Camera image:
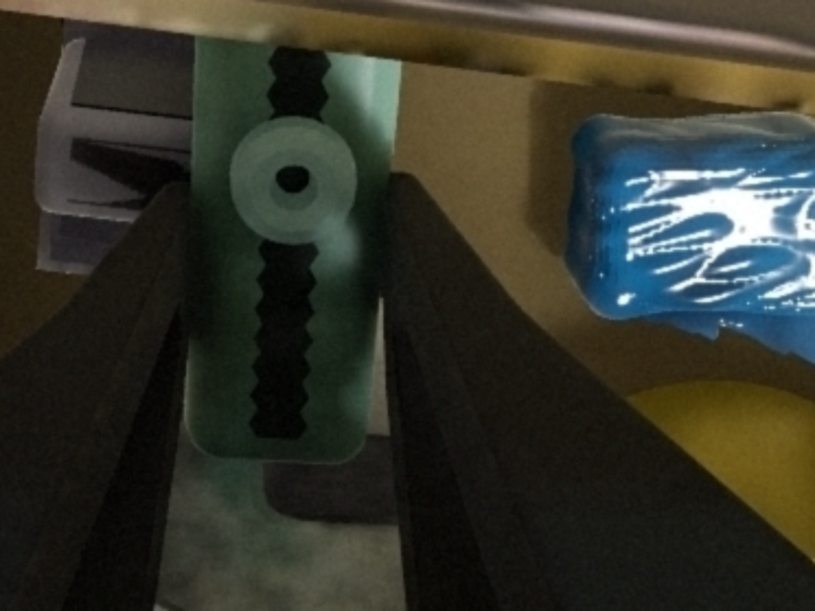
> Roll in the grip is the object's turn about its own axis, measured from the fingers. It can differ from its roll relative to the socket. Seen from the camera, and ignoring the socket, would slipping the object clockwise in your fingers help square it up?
Yes

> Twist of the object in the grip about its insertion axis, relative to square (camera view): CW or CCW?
CCW

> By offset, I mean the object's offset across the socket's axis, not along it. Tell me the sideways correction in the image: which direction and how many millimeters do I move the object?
Right, 11.5 mm

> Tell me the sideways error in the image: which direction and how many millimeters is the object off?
Left, 11.5 mm

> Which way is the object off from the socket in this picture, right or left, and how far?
Left, 11.5 mm

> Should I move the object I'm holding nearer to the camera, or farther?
I should move it nearer.

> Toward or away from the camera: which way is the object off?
Away from the camera

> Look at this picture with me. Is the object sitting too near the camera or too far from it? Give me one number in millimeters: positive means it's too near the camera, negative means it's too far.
-4.1 mm

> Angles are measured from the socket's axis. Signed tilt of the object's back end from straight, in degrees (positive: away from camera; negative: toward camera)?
+4°
